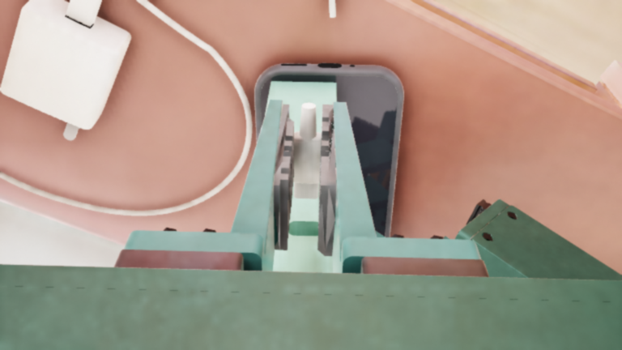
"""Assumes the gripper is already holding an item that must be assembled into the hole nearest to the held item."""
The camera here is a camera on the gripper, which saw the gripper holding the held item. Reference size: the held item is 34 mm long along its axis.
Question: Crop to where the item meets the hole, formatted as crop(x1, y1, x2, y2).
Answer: crop(150, 30, 400, 280)
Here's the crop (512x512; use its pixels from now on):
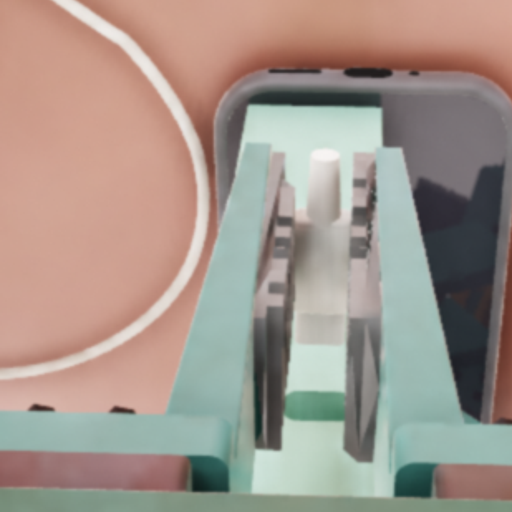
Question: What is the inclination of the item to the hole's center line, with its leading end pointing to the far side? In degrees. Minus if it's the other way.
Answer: -3
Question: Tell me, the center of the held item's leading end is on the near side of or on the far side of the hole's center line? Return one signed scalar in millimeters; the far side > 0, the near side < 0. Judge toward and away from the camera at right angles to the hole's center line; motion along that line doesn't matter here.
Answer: -8.5
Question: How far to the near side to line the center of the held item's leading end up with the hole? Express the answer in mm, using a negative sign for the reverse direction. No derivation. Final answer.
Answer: -8.5
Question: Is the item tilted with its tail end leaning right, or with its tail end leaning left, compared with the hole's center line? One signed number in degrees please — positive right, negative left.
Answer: 1
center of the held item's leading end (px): (319, 341)
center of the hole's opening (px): (318, 405)
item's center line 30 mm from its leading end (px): (324, 180)
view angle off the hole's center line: 50°
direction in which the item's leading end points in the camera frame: [-0.03, 0.85, 0.53]
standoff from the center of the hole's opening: 21.1 mm
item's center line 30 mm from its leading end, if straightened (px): (320, 184)
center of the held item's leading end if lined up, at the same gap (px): (318, 311)
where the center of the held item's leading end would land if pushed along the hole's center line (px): (319, 437)
